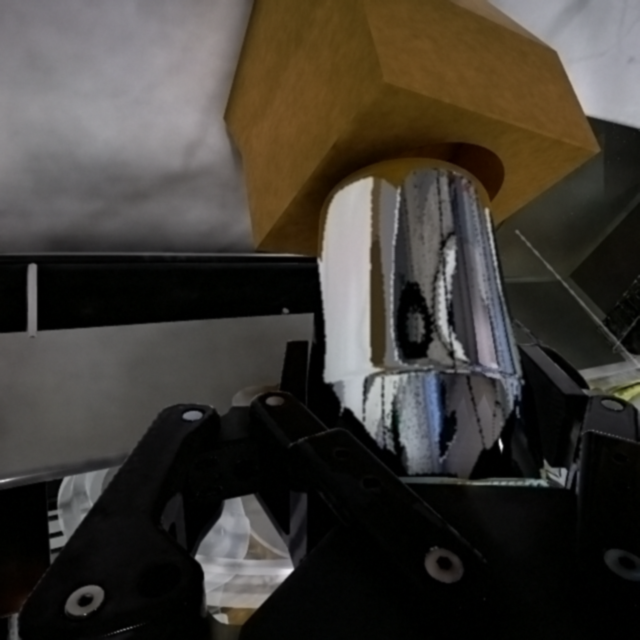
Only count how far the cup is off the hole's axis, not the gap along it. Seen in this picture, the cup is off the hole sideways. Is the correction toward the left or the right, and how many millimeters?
Toward the right, 5.0 mm

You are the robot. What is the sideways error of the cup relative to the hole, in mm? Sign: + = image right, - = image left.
-5.0 mm

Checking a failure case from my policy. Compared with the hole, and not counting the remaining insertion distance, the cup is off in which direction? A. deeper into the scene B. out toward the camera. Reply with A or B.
B

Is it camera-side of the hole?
Yes.

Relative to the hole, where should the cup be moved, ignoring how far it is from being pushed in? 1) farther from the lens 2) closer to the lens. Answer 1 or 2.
1

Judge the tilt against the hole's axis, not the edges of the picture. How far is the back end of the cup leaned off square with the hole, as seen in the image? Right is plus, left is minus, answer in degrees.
-10°

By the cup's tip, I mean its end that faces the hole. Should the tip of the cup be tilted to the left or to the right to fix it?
The tip should be tilted to the left.
